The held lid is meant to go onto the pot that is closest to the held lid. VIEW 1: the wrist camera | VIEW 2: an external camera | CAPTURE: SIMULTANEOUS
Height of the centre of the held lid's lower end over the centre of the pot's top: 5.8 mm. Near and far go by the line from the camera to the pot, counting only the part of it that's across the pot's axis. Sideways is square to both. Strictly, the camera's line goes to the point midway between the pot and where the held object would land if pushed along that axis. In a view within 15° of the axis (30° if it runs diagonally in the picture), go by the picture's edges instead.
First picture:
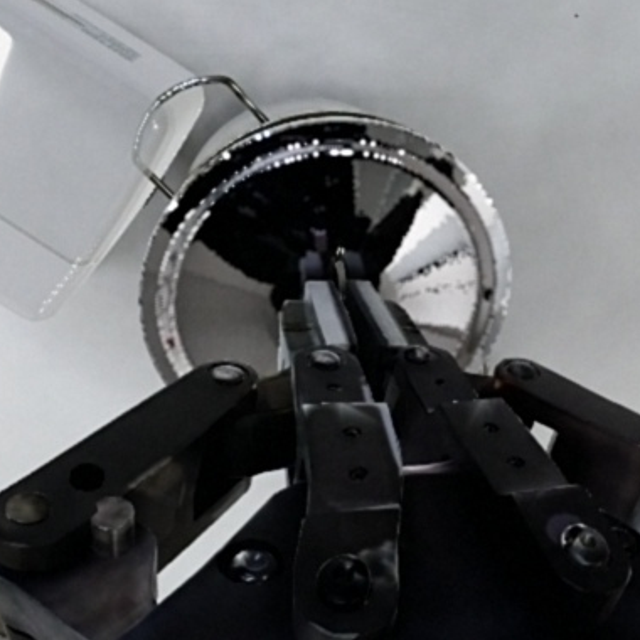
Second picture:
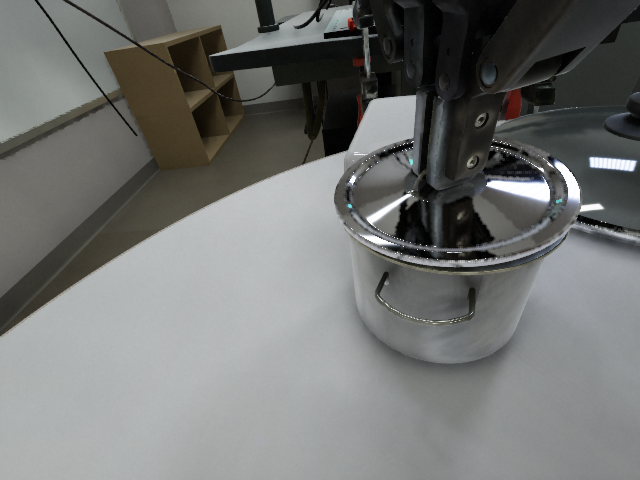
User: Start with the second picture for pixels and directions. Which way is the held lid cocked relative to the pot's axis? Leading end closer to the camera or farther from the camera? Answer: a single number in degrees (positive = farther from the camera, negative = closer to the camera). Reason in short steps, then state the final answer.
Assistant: Leading end at (443, 187)
10 mm back along its center line: (444, 168)
If it were straight, that would be at (445, 167)
The difference has a component of 0.7 px closer to the camera
At about 1.05 px/mm, that's 0.7 / 1.05 = 0.7 mm
Its back end leans asin(0.7 / 10) = 4° that way, so its leading end points farther from the camera
=> 4
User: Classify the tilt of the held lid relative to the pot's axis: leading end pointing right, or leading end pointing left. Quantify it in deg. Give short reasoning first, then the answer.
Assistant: Leading end at (443, 187)
10 mm back along its center line: (444, 168)
If it were straight, that would be at (445, 167)
The difference has a component of 1.0 px left
At about 2.45 px/mm, that's 1.0 / 2.45 = 0.4 mm
Its back end leans asin(0.4 / 10) = 2° that way, so its leading end points right
=> 2 deg right
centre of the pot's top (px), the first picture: (328, 293)
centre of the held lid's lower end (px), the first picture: (330, 304)
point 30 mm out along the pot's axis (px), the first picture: (344, 345)
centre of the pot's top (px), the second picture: (443, 198)
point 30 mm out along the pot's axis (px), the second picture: (450, 135)
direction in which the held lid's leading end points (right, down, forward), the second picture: [0.19, 0.74, 0.64]
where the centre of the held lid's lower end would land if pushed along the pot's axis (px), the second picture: (441, 198)
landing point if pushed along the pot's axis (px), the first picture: (327, 295)
